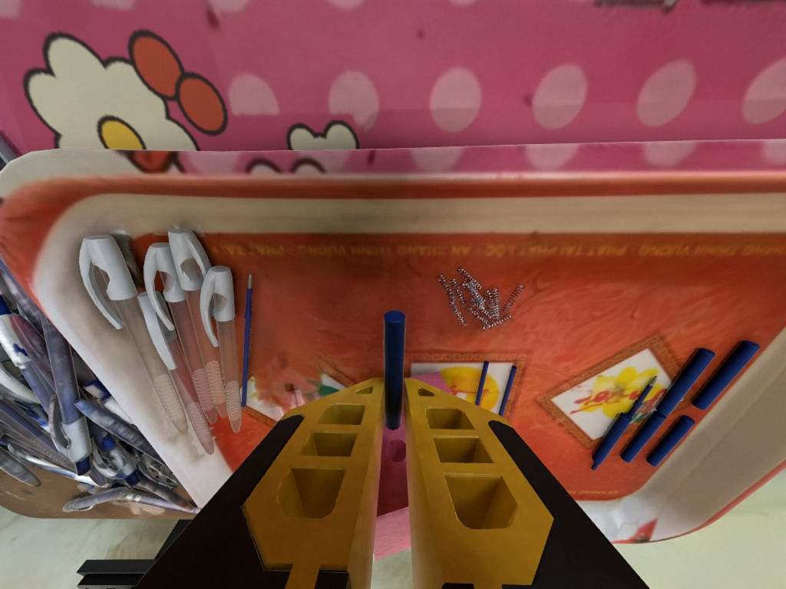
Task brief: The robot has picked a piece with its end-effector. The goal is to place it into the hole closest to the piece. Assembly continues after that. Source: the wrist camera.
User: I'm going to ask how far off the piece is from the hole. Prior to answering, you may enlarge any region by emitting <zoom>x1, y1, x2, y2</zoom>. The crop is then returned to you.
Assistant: <zoom>300, 360, 450, 510</zoom>
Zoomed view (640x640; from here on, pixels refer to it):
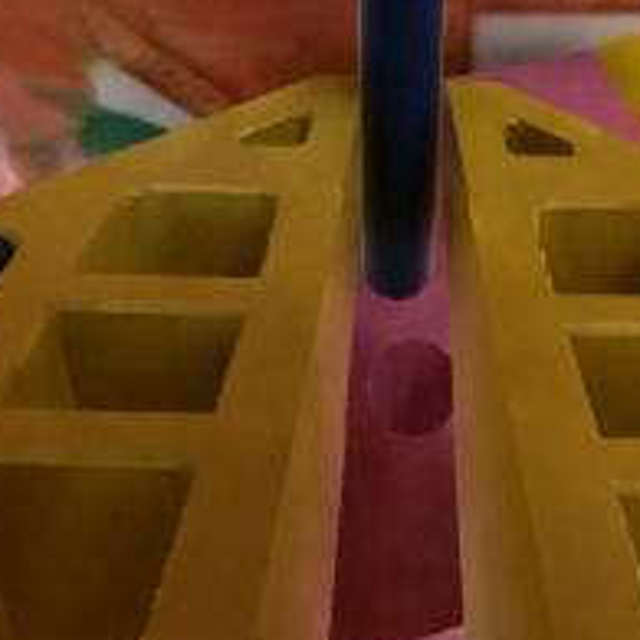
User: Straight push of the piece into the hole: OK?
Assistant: Not yet. Tilt the piece's back end 4 degrees away from the camera, pivoting on its leading end. Move the piece 2 mm right and 3 mm away from the camera. Then guide it straight in.
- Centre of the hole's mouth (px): (413, 385)
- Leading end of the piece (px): (397, 268)
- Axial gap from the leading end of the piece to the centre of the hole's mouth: 24 mm
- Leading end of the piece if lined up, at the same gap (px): (416, 242)
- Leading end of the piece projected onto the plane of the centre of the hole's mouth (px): (395, 412)
